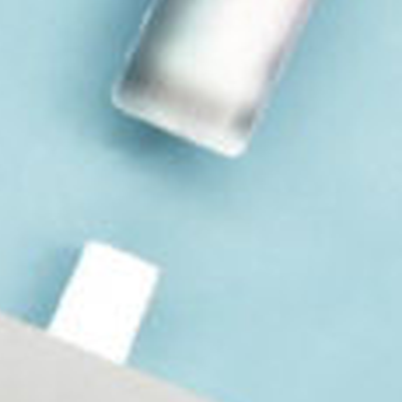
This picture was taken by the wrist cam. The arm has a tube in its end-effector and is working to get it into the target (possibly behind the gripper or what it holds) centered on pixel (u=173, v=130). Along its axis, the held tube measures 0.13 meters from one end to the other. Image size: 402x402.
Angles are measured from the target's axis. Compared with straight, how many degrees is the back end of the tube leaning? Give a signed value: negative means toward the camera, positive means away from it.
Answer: -8°

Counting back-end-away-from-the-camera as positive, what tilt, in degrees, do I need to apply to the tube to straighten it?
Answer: 8 degrees

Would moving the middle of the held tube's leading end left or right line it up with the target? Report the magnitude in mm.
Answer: Left, 1 mm

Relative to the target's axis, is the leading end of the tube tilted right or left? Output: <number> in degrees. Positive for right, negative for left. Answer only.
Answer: -2

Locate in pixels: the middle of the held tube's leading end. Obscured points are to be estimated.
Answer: [123, 255]

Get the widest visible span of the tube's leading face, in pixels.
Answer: 76 px

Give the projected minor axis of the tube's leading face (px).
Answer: 5 px

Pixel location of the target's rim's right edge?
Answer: [228, 155]

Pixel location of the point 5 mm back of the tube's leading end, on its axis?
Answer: [99, 314]

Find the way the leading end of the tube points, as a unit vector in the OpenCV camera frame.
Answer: [0.38, -0.92, -0.09]

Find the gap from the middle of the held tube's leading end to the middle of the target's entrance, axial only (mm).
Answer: 10 mm

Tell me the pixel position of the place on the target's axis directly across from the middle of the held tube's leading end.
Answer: [115, 255]

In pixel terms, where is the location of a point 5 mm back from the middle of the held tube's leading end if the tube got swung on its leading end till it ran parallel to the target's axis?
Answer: [97, 313]

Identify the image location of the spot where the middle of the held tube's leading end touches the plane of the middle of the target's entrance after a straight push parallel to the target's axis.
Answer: [180, 132]
